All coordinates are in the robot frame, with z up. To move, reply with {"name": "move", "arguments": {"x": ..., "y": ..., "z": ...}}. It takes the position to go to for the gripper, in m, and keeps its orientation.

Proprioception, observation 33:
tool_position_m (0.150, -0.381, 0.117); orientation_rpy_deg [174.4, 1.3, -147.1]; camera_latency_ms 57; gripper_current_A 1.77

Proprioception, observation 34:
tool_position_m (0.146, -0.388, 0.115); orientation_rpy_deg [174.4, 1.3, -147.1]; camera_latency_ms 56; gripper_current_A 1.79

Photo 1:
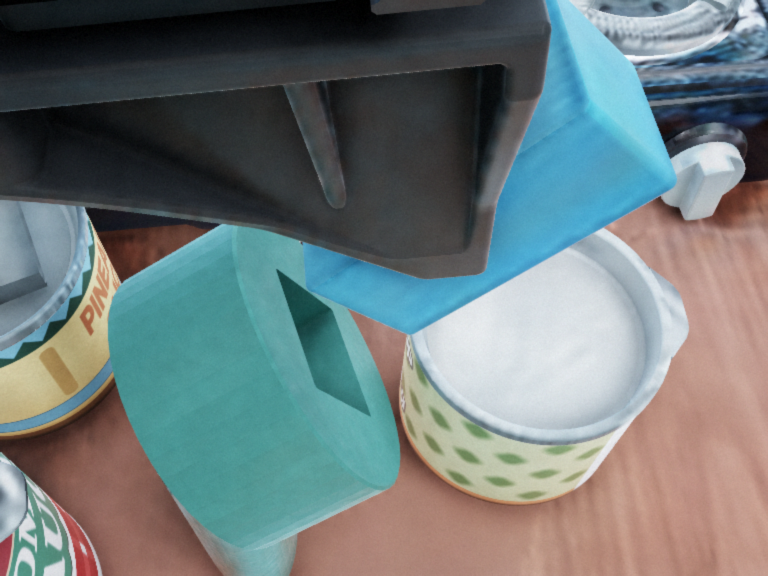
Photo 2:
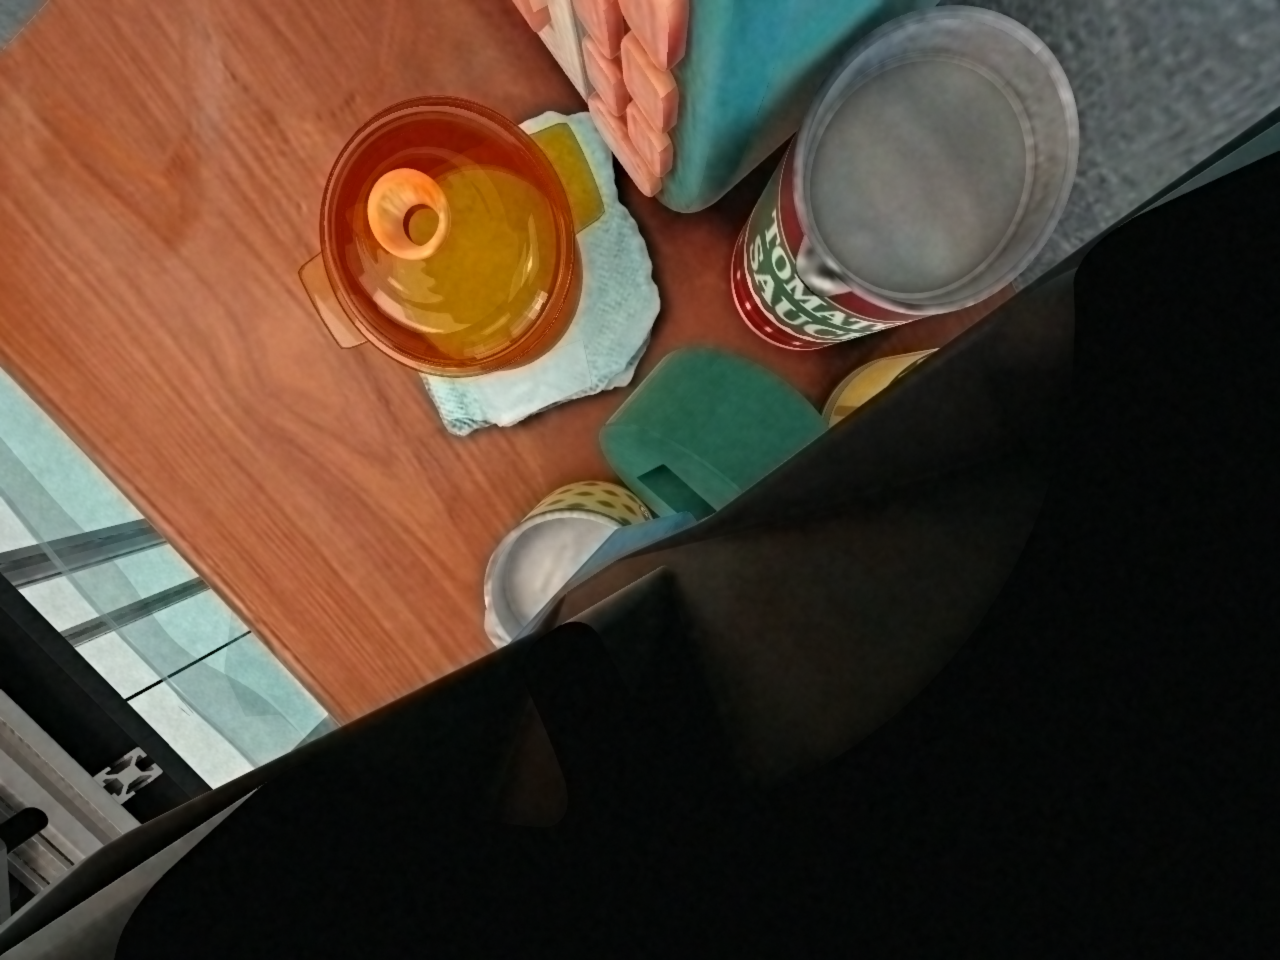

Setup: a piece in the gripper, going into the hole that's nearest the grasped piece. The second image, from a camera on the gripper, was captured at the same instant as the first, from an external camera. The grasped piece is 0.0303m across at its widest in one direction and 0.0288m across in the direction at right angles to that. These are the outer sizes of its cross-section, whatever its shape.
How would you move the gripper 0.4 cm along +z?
{"name": "move", "arguments": {"x": 0.146, "y": -0.388, "z": 0.119}}
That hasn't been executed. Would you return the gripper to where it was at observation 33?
{"name": "move", "arguments": {"x": 0.150, "y": -0.381, "z": 0.117}}
